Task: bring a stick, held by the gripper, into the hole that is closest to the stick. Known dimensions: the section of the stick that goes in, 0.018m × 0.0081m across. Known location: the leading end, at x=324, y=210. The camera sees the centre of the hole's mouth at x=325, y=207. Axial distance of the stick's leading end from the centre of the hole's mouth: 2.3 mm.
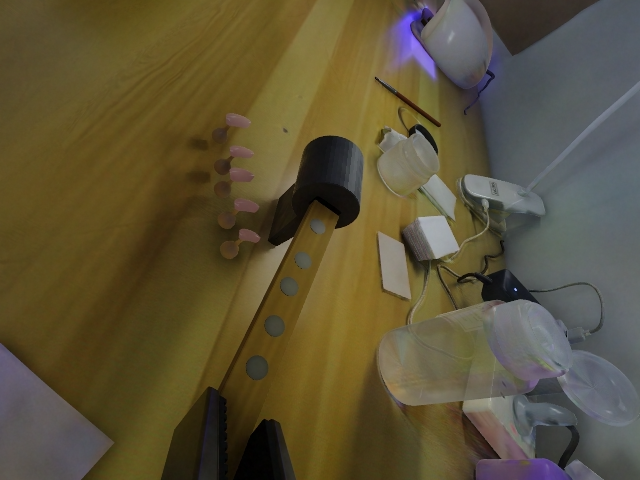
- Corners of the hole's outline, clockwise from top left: x=307, y=203, x=318, y=195, x=342, y=212, x=332, y=219
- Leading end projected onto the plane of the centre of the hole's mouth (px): x=324, y=207

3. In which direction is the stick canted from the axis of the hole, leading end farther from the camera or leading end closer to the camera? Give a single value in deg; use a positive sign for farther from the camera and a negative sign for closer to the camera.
4.0

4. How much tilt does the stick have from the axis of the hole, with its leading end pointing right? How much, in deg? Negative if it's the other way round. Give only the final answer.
10.8

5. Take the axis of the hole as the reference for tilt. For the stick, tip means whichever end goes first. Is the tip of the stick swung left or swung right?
It's swung right.

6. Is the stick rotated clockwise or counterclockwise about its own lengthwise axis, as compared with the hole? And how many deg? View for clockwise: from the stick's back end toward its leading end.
Counterclockwise, 9.3°

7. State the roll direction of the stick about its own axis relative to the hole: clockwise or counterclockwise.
Counterclockwise

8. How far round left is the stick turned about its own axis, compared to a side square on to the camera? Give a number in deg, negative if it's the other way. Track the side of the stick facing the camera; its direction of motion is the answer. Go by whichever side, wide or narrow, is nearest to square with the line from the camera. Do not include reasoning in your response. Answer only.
-15.3
